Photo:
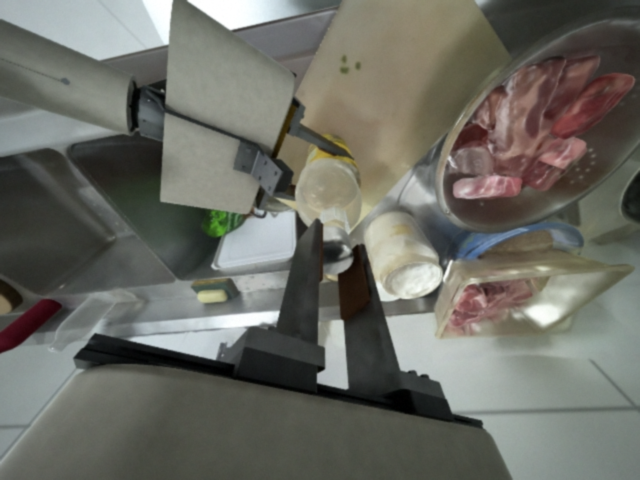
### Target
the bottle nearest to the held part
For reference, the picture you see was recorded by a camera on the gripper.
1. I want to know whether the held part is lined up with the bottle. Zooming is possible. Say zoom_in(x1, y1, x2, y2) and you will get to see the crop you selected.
zoom_in(260, 180, 360, 280)
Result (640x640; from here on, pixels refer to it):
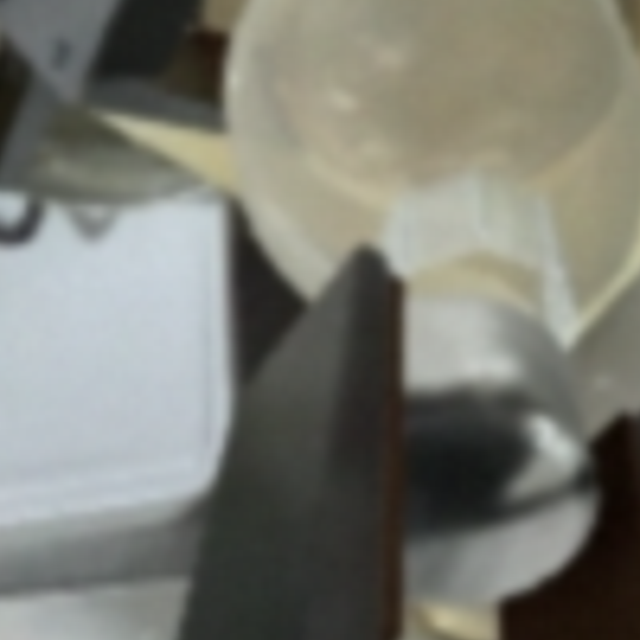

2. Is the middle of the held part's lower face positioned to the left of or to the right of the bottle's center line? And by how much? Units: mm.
left, 4.0 mm

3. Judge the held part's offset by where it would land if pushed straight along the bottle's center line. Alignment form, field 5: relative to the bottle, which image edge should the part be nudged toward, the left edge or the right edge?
Right edge

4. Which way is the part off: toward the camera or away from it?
Away from the camera, 5.2 mm.

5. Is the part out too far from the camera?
Yes

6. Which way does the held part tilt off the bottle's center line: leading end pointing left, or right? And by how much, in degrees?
left, 1 deg
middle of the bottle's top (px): (475, 328)
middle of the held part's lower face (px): (446, 399)
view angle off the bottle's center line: 36 deg
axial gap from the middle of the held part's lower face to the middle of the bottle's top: 6.4 mm
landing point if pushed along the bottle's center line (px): (444, 365)
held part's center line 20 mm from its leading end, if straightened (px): (452, 522)
